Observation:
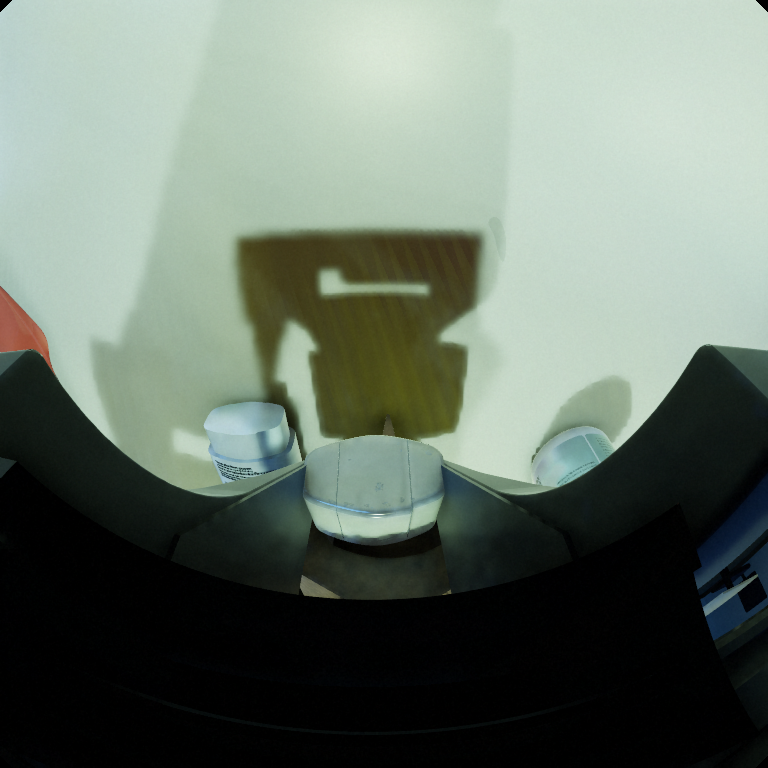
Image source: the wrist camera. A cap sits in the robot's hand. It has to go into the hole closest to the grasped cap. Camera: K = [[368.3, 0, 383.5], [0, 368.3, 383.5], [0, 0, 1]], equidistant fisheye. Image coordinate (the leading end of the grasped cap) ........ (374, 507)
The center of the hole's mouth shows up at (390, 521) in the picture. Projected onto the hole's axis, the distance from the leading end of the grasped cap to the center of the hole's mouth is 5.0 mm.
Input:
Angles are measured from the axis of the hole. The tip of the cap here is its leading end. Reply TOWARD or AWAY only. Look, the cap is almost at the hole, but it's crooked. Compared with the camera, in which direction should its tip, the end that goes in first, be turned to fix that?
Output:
TOWARD
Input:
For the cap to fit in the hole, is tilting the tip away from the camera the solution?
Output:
No
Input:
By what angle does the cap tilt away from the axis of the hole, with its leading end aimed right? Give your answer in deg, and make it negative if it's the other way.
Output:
-1
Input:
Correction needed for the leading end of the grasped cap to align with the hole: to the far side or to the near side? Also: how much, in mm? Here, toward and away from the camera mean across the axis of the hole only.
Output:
3.6 mm to the near side
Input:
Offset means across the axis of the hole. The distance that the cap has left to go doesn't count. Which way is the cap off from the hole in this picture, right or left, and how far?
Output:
Left, 5.4 mm
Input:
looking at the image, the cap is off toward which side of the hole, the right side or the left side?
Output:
the left side
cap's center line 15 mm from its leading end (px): (373, 488)
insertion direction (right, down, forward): [0.02, 0.83, 0.55]
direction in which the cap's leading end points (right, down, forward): [0.00, 0.69, 0.73]
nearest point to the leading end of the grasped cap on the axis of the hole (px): (389, 514)
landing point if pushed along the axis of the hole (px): (375, 514)
